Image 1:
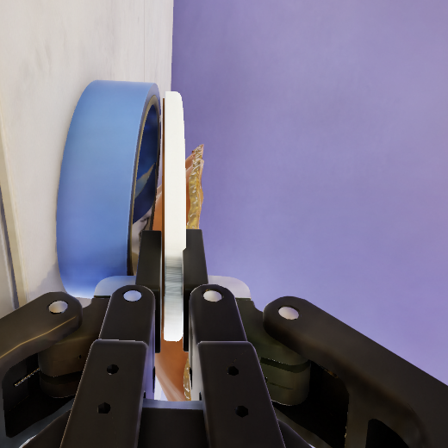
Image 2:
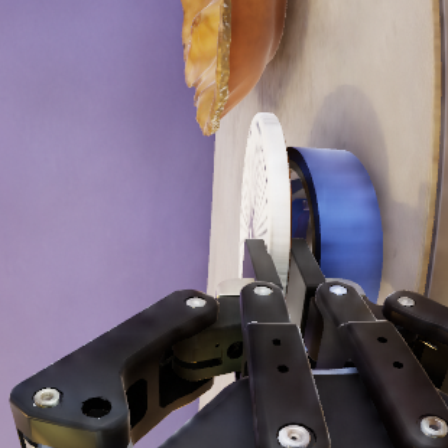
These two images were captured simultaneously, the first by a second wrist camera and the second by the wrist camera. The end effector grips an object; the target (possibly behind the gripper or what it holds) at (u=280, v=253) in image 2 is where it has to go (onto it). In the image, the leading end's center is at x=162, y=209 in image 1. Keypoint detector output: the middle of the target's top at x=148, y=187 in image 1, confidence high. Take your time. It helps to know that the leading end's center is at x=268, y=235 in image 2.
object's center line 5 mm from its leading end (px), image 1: x=173, y=209
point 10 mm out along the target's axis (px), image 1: x=171, y=189
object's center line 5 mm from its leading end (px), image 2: x=257, y=234
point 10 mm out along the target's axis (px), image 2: x=258, y=253
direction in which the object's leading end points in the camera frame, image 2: [1.00, 0.03, -0.06]
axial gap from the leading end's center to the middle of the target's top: 6.6 mm
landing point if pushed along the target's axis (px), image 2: x=283, y=235
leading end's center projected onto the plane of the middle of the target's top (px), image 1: x=147, y=207
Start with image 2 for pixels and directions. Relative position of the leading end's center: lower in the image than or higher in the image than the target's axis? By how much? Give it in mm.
higher, 7.9 mm
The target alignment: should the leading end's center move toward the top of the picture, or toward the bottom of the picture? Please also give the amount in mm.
down, 7.9 mm
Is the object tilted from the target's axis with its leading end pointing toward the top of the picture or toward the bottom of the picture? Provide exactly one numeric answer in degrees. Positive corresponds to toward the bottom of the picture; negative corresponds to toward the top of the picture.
0
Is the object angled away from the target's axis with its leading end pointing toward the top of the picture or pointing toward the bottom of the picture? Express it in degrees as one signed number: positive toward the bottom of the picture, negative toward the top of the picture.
0
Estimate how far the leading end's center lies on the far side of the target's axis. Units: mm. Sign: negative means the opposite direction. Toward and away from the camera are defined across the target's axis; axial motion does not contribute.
-4.2
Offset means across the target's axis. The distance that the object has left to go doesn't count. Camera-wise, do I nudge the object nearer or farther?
farther
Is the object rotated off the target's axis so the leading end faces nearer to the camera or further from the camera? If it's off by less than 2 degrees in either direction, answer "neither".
nearer
